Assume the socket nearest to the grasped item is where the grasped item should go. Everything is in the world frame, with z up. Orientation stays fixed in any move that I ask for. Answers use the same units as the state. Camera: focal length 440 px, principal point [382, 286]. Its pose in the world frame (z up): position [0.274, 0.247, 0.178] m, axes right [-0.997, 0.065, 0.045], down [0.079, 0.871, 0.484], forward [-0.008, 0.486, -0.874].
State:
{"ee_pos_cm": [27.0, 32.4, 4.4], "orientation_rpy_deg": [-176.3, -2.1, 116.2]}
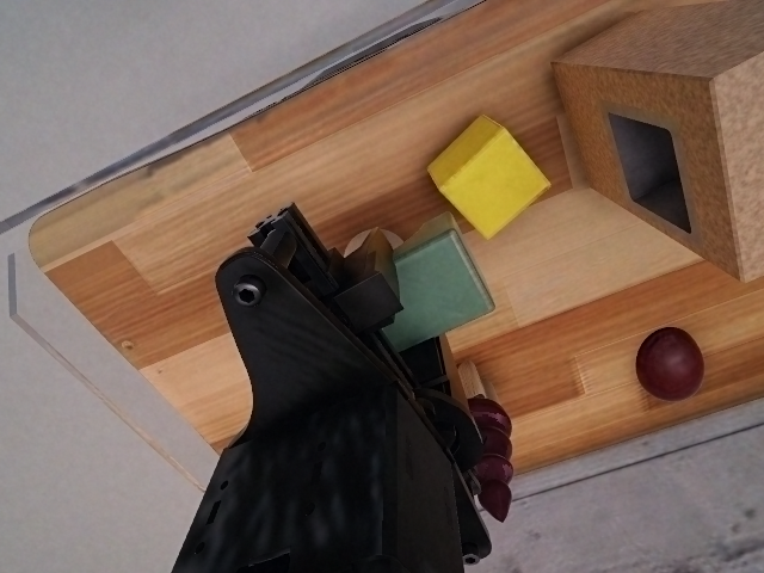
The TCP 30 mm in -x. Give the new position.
[24.0, 32.4, 4.4]
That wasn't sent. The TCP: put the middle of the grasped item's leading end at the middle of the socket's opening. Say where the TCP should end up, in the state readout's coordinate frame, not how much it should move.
[22.0, 29.9, 4.8]
